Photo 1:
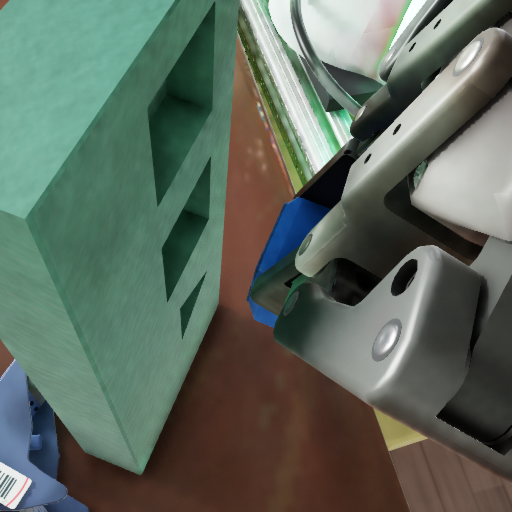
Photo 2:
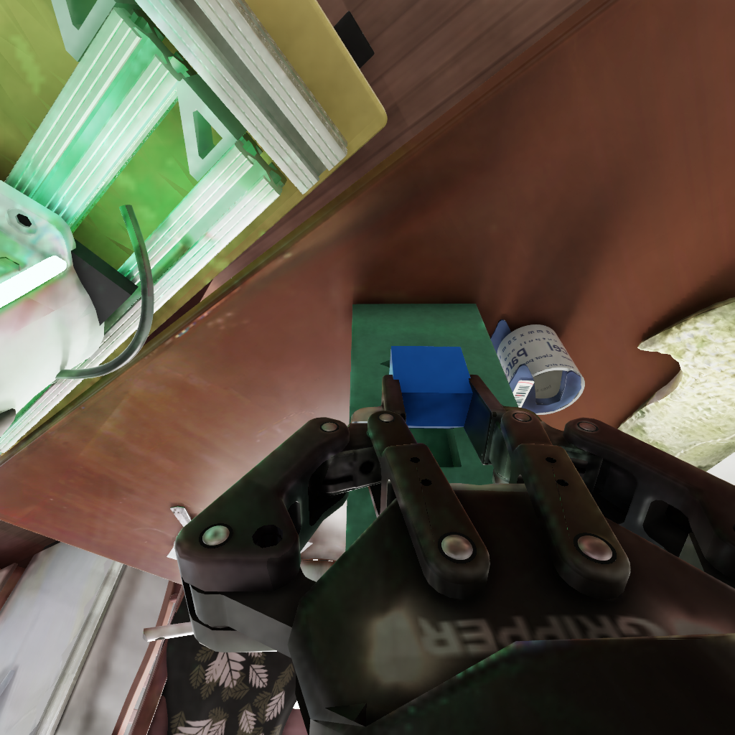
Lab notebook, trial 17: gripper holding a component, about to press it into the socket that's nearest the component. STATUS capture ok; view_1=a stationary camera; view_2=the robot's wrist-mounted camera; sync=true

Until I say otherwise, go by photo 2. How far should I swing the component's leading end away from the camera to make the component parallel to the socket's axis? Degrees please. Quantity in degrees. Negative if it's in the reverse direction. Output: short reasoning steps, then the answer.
If it were straight, the component would be seen about 43° from end-on
It's seen about 46° from end-on
Its back end leans 46 - 43 = 3° away from the camera, so its leading end points towards the camera
Answer: 3
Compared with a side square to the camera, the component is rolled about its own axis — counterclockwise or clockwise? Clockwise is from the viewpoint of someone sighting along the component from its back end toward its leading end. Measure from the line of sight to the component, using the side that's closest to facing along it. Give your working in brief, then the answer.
Across its leading end, its midline runs from [394, 407] to [453, 408]
Square to the camera, that would run from [394, 403] to [454, 412]
So it's rolled about 12° counterclockwise
Answer: Counterclockwise
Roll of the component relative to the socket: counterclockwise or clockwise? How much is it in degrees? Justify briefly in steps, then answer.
Across its leading end, its midline runs from [394, 407] to [453, 408]
Matched to the socket, that would run from [394, 407] to [453, 407]
So it's rolled about 1° clockwise
Answer: 1° clockwise
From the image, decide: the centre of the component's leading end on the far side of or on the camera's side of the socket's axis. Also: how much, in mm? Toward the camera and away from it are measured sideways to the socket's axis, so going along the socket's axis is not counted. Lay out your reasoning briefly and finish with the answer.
Photo 2: leading end at [424, 407], socket at [419, 436]
Photo 1: leading end at [265, 252], socket at [188, 231]
Let g be the gap along the axis, d the offset away from photo 2's camera, and s the offset to the right in photo 2
s ≈ 0.3 mm
In photo 2 it looks 13.6 mm out along the axis: 0.63 g + 0.78 d = 13.6
In photo 1 it looks 25.0 mm out along the axis: 0.98 g + 0.16 d - 0.15 s = 25.0
Solving: g = 26.2 mm, d = -3.7 mm
Answer: 3.7 mm to the camera's side
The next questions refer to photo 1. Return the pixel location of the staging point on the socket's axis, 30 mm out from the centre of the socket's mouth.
[274, 263]
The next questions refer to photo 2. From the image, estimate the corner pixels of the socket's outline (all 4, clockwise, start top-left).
[382, 410], [448, 410], [461, 467], [385, 467]
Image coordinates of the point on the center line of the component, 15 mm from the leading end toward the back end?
[427, 383]
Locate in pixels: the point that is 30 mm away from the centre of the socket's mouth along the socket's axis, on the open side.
[425, 396]
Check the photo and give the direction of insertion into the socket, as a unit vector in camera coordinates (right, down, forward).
[0.00, 0.75, 0.66]
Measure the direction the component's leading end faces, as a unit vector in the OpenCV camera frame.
[-0.01, 0.78, 0.62]
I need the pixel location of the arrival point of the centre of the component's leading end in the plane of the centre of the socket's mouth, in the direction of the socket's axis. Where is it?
[419, 442]
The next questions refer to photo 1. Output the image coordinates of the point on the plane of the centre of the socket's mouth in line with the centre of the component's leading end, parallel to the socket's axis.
[188, 224]
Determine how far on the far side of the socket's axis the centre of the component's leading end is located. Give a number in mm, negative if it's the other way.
-3.0
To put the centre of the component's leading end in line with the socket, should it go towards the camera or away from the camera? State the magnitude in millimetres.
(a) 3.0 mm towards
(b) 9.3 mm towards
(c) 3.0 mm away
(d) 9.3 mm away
c
